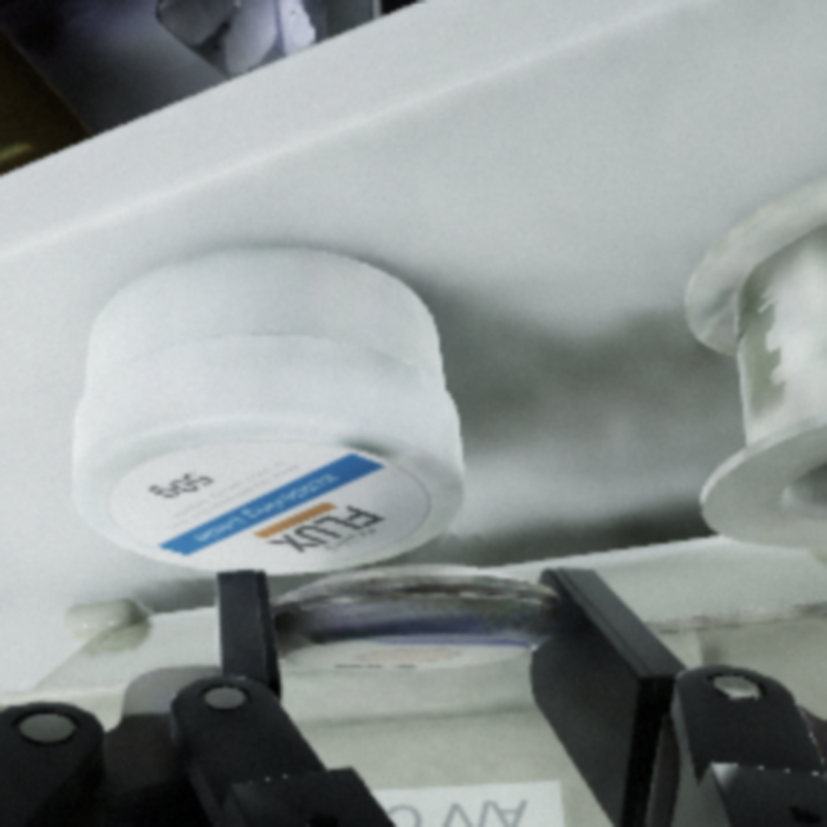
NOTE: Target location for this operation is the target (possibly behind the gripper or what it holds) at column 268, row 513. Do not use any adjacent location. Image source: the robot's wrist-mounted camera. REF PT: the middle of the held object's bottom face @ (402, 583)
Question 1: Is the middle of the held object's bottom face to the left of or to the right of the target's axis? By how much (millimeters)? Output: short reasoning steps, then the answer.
Leading end at (402, 583), target at (268, 513)
Gap along the axis ≈ 11.1 mm
Pushed straight on, it lands at (399, 513)
Its miss has a component of 130.3 px right
Scale that way ≈ 6.68 px/mm
Offset = 130.3 / 6.68 = 19.5 mm
Answer: 19.5 mm right
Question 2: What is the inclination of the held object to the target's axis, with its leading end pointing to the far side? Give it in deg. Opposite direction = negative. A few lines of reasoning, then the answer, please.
If it were straight, the held object would be seen about 70° from end-on
It's seen about 78° from end-on
Its tail end leans 78 - 70 = 8° to the far side, so its leading end points to the near side
Answer: -8
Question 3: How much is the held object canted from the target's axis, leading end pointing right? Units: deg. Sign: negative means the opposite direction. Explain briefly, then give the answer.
Leading end at (402, 583)
10 mm back along its center line: (407, 651)
If it were straight, that would be at (406, 648)
The difference has a component of 1.4 px right
At about 7.08 px/mm, that's 1.4 / 7.08 = 0.2 mm
Its tail end leans asin(0.2 / 10) = 1° that way, so its leading end points left
Answer: -1
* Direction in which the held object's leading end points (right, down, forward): [-0.02, -0.97, 0.25]
